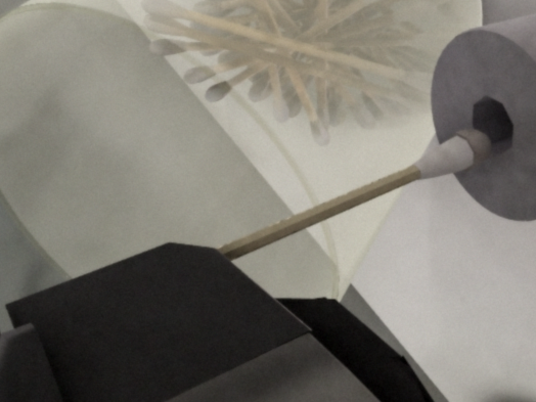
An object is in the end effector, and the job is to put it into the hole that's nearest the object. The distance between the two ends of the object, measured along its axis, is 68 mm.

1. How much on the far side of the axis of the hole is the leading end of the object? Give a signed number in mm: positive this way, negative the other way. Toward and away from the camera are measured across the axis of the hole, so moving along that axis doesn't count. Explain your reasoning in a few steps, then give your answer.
Leading end at (485, 141), hole at (492, 125)
Gap along the axis ≈ 0.9 mm
Pushed straight in, it lands at (490, 140)
Its miss has a component of 6.5 px away from the camera
Scale that way ≈ 4.51 px/mm
Offset = 6.5 / 4.51 = 1.4 mm
So: +1.4

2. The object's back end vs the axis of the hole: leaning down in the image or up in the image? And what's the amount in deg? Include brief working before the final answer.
Leading end at (485, 141)
30 mm back along its center line: (310, 217)
If it were straight, that would be at (301, 199)
The difference has a component of 19.2 px down in the image
At about 8.17 px/mm, that's 19.2 / 8.17 = 2.4 mm
Its back end leans asin(2.4 / 30) = 5° that way, so its leading end points up in the image
So: 5° down

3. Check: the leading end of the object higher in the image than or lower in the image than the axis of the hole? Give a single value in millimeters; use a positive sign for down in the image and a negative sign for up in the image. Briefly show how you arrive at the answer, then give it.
Leading end at (485, 141), hole at (492, 125)
Gap along the axis ≈ 0.9 mm
Pushed straight in, it lands at (490, 140)
Its miss has a component of 13.7 px down in the image
Scale that way ≈ 7.16 px/mm
Offset = 13.7 / 7.16 = 1.9 mm
So: +1.9

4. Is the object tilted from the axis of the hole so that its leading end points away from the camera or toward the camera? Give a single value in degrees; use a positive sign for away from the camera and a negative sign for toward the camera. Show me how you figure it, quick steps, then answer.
Leading end at (485, 141)
30 mm back along its center line: (310, 217)
If it were straight, that would be at (301, 199)
The difference has a component of 2.5 px toward the camera
At about 3.25 px/mm, that's 2.5 / 3.25 = 0.8 mm
Its back end leans asin(0.8 / 30) = 2° that way, so its leading end points away from the camera
So: +2
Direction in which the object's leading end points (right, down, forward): [0.85, -0.26, 0.45]
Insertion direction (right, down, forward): [0.89, -0.20, 0.42]
